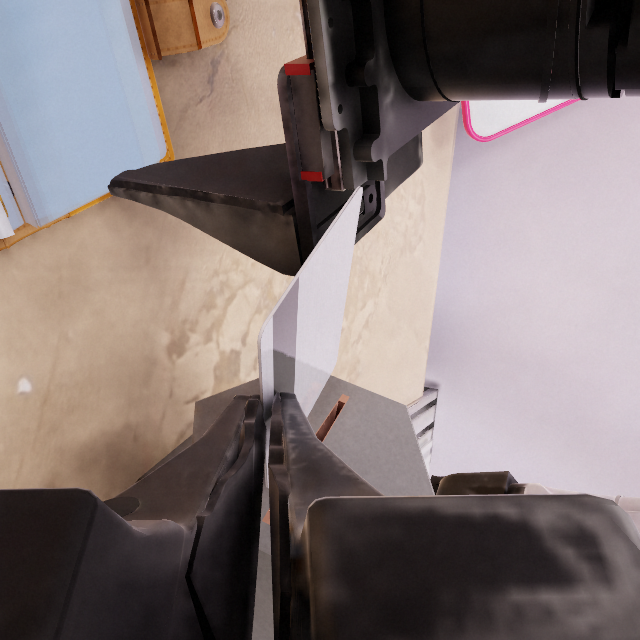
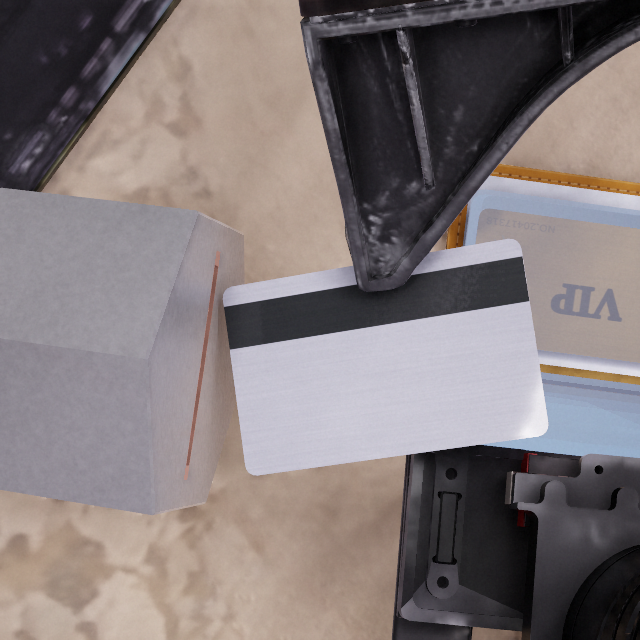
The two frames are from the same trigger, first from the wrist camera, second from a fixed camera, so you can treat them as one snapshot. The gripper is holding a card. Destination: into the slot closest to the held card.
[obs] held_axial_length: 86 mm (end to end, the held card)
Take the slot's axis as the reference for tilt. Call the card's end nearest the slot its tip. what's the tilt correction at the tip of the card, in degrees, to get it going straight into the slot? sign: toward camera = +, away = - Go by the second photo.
+2°

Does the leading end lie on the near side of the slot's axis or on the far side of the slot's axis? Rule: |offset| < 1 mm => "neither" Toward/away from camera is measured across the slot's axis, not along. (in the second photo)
far side

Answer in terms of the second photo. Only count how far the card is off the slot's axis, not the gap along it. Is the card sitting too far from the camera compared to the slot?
Yes

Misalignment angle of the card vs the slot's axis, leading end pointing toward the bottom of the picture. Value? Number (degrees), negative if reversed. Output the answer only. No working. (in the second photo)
+16

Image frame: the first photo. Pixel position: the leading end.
x=303, y=422

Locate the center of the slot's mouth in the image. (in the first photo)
x=310, y=451

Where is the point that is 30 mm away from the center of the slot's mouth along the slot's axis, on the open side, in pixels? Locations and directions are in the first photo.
x=322, y=389

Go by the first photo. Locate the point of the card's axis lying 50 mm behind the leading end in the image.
x=309, y=338

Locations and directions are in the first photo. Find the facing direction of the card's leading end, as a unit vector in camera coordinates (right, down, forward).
[-0.06, 0.60, 0.79]

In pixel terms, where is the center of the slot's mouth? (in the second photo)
x=202, y=365

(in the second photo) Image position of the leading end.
x=234, y=382

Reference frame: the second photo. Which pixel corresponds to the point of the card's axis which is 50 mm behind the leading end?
x=406, y=355

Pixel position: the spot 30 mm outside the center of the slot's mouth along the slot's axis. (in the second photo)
x=305, y=379

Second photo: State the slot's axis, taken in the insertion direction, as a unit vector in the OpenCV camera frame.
[-0.97, -0.13, 0.22]

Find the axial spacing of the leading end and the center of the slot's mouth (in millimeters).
8 mm

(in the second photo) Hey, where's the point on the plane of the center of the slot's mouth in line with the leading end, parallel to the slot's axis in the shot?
x=206, y=378

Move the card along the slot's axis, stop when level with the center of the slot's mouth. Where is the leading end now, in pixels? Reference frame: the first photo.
x=300, y=438

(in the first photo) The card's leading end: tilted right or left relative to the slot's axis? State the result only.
right
